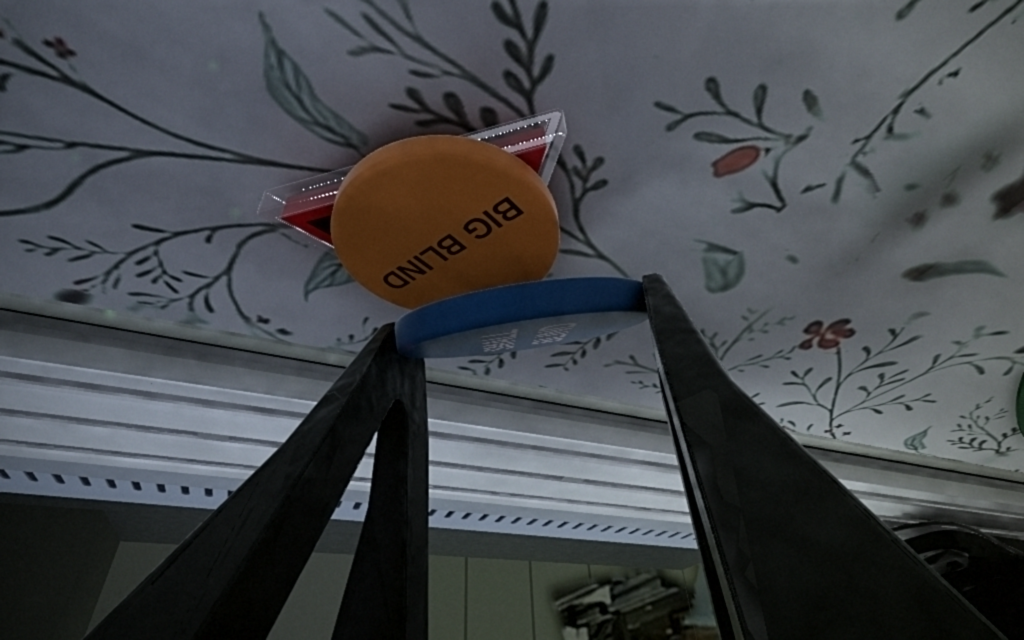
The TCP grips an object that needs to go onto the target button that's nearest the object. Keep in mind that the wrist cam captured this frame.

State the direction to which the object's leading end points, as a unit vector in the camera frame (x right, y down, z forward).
[-0.14, -0.98, 0.15]
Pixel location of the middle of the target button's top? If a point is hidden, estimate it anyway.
(447, 247)
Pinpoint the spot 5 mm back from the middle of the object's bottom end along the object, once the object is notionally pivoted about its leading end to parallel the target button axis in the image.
(522, 329)
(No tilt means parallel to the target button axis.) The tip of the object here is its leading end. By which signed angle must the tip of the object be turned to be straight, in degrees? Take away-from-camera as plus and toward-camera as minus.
+28°
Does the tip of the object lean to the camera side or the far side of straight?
It leans to the camera side, by 28°.
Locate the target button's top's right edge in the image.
(560, 247)
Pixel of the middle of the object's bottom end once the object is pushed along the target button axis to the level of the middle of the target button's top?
(517, 242)
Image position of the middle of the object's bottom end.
(521, 309)
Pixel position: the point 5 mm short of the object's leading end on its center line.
(525, 334)
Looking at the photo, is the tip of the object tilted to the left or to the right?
To the left.
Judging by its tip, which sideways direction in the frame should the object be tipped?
Right
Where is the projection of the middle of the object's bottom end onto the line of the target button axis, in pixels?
(444, 314)
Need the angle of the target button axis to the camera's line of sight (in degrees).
45°
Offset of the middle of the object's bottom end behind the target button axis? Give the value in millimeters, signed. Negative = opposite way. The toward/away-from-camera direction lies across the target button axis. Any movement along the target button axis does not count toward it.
-1.5
